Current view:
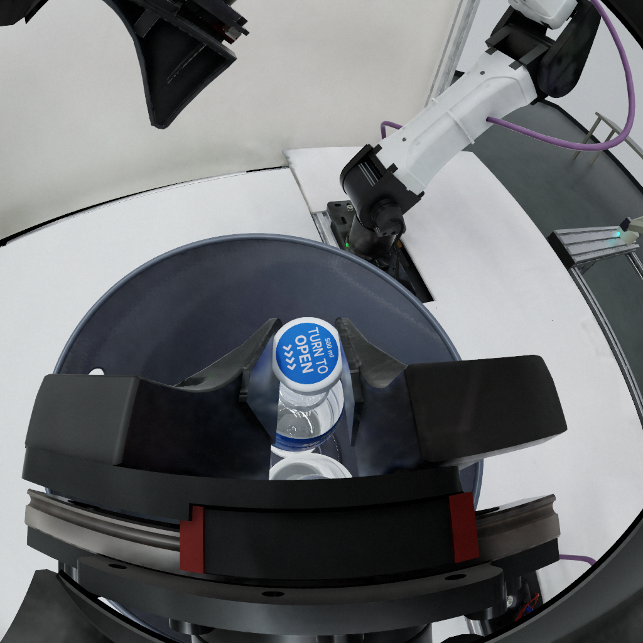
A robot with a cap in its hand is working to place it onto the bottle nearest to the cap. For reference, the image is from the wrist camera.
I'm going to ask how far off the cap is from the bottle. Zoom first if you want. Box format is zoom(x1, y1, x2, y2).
zoom(270, 310, 400, 440)
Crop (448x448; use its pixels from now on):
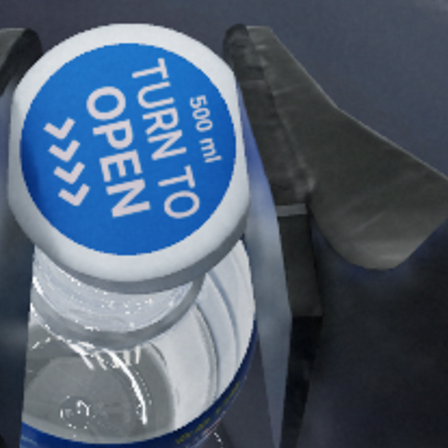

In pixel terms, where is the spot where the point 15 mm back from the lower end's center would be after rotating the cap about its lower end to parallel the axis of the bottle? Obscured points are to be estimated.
(147, 125)

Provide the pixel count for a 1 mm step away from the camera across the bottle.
6.4

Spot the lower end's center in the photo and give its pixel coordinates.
(136, 172)

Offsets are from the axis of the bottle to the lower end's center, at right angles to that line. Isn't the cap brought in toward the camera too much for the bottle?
Yes

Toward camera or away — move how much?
2.1 mm away from the camera.

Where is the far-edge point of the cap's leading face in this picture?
(159, 56)

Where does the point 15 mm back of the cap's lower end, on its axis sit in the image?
(128, 149)

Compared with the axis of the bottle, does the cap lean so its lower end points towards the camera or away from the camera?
Away

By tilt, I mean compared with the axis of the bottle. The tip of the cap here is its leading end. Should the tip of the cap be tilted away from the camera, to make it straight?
No

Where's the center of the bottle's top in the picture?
(119, 216)

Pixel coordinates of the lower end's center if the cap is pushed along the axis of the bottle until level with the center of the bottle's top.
(123, 231)

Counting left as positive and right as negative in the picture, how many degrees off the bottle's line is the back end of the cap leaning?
5.9°

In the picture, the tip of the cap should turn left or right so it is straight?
left

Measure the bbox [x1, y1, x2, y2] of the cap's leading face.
[15, 54, 259, 294]
